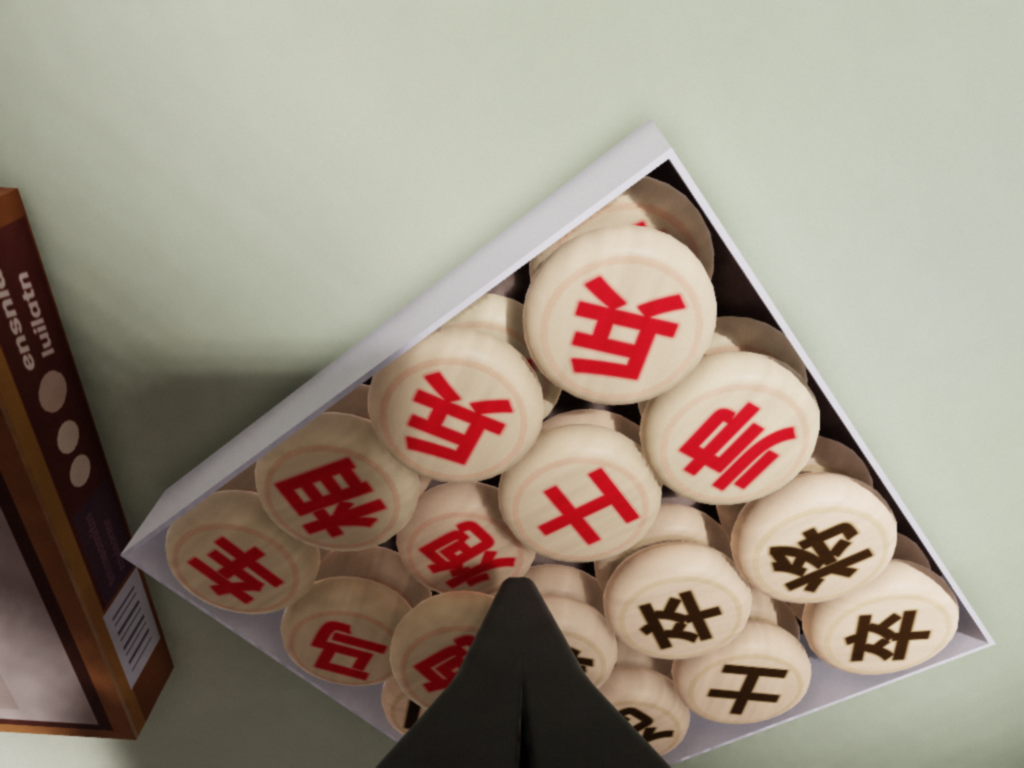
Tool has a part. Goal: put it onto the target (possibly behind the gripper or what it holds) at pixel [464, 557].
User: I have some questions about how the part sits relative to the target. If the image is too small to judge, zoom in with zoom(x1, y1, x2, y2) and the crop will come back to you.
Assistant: zoom(360, 480, 640, 760)
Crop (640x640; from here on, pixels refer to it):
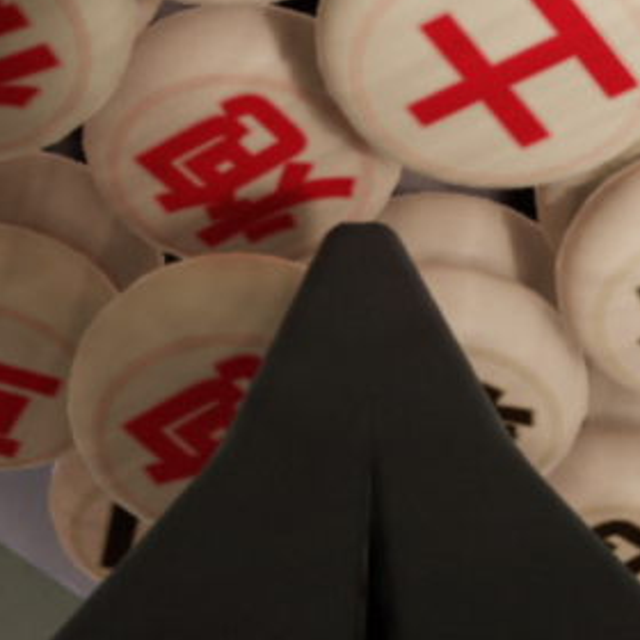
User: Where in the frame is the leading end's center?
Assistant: (243, 362)
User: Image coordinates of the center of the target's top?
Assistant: (239, 176)
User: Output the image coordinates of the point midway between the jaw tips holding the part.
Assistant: (359, 290)
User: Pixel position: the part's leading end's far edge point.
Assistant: (230, 473)
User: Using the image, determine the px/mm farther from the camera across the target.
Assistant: 8.7
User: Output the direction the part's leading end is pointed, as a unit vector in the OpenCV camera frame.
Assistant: [0.02, -0.42, 0.91]
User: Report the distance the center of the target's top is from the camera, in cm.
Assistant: 13.2 cm
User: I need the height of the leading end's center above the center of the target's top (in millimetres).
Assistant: 8.7 mm
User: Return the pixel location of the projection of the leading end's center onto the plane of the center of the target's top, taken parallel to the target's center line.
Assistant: (252, 277)
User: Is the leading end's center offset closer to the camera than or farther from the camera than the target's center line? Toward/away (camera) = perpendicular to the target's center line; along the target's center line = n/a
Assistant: Farther
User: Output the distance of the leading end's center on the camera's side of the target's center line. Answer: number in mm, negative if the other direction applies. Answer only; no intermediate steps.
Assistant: -12.0
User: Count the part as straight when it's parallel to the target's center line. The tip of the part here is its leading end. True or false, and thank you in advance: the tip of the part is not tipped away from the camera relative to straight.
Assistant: False
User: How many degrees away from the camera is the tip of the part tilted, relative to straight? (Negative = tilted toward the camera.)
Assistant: 7°
